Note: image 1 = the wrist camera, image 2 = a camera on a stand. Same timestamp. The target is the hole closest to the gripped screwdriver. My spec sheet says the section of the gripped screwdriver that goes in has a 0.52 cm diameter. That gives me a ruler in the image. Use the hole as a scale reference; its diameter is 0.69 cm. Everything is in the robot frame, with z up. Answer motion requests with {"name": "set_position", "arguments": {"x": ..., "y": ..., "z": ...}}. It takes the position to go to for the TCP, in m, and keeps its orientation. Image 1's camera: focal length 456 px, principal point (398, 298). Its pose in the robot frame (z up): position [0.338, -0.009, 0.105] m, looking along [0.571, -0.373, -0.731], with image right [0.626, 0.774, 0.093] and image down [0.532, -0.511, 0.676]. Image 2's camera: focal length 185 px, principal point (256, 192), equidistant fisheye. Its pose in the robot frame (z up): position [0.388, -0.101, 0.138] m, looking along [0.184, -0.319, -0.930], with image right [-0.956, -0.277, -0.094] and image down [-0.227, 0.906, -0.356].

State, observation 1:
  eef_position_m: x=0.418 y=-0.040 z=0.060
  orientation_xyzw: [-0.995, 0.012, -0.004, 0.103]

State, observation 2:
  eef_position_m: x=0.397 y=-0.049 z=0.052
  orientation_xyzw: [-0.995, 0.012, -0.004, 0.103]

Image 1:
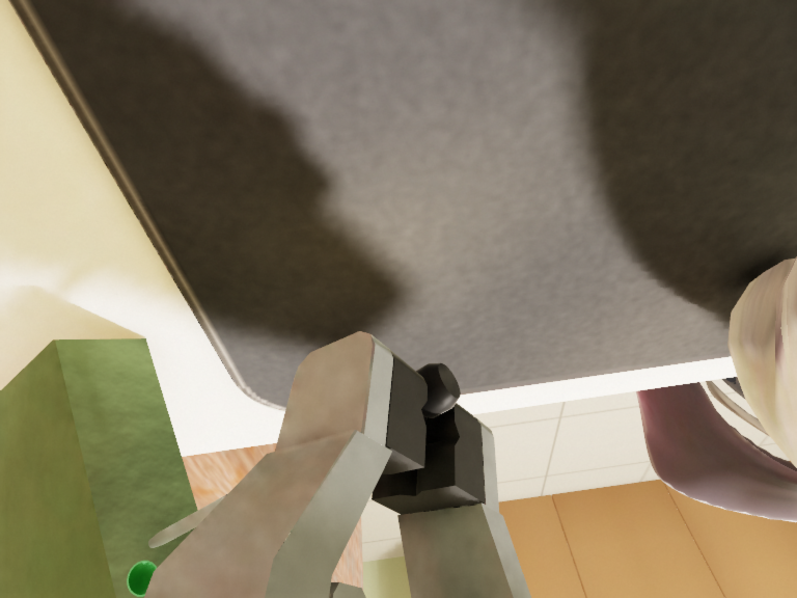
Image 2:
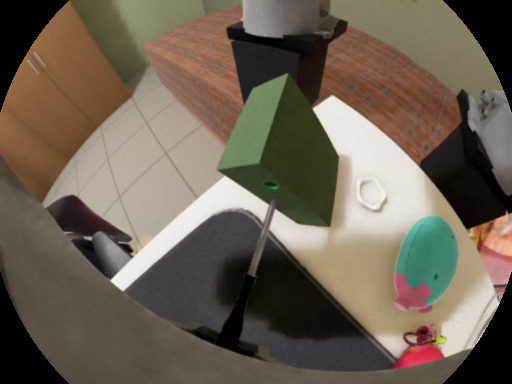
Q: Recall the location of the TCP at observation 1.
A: x=0.418 y=-0.040 z=0.060
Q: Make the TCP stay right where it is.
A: {"name": "set_position", "arguments": {"x": 0.397, "y": -0.049, "z": 0.052}}
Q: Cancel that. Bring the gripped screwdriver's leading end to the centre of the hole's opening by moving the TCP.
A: {"name": "set_position", "arguments": {"x": 0.399, "y": -0.052, "z": 0.058}}
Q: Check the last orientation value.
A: [-0.995, 0.012, -0.004, 0.103]
